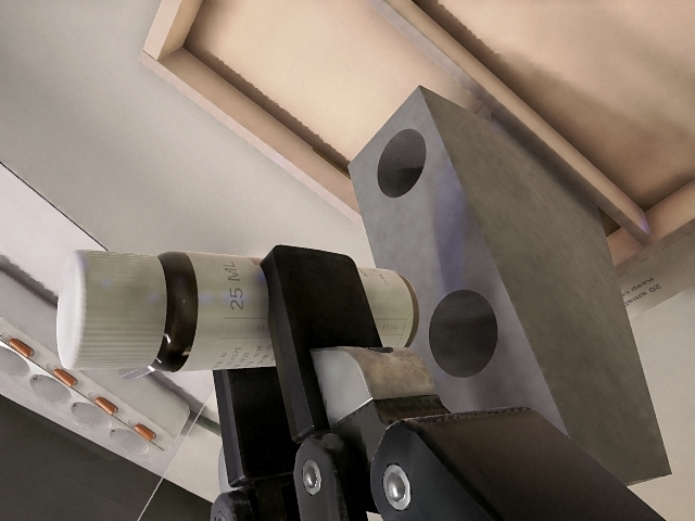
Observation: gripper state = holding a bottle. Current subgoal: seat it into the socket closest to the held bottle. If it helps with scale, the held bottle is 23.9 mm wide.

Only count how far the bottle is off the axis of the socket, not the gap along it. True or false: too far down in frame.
False
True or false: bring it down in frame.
True
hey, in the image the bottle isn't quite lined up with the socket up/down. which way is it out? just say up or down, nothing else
up
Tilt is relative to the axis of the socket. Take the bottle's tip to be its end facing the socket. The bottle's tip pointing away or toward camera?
away
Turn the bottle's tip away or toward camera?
toward
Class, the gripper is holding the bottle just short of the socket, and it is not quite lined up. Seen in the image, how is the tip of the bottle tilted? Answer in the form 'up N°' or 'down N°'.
up 5°
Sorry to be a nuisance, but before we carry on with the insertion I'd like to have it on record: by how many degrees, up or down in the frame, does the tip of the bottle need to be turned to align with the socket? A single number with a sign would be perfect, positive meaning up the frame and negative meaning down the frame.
-5°
